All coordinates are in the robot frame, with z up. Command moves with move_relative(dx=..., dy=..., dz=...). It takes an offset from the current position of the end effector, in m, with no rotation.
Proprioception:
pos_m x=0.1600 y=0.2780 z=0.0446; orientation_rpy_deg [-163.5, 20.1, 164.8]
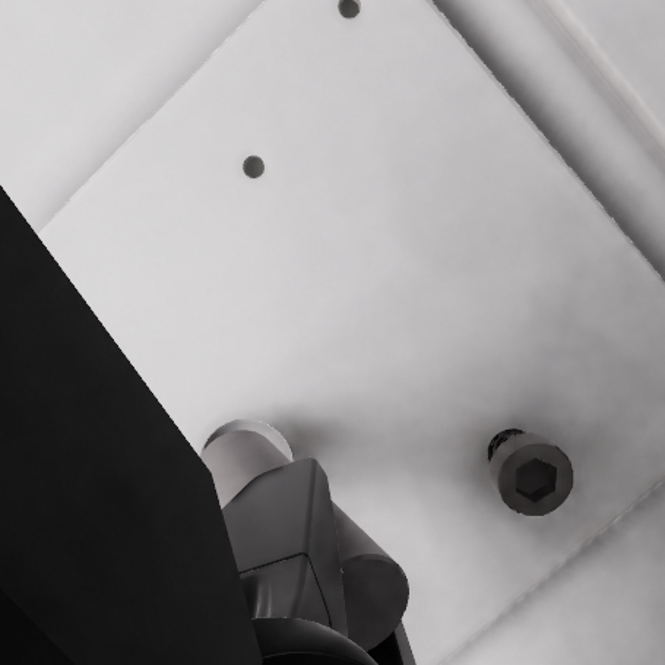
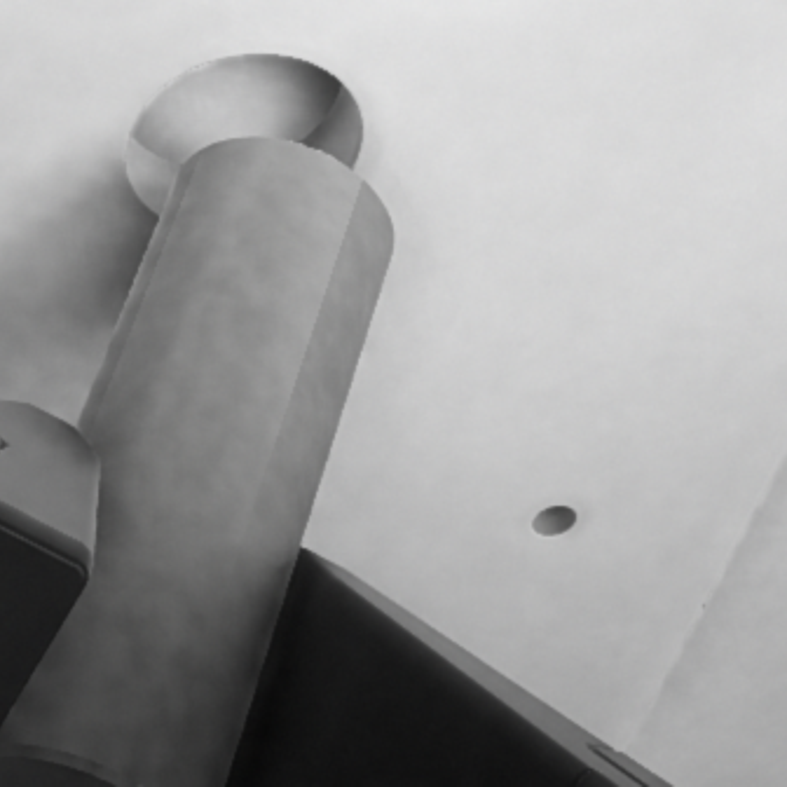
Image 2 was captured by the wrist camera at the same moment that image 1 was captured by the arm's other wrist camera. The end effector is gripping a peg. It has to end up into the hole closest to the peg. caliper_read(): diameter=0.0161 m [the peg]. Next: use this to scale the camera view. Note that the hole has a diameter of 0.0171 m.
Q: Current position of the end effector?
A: x=0.1600 y=0.2780 z=0.0446
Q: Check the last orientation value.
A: [-163.5, 20.1, 164.8]
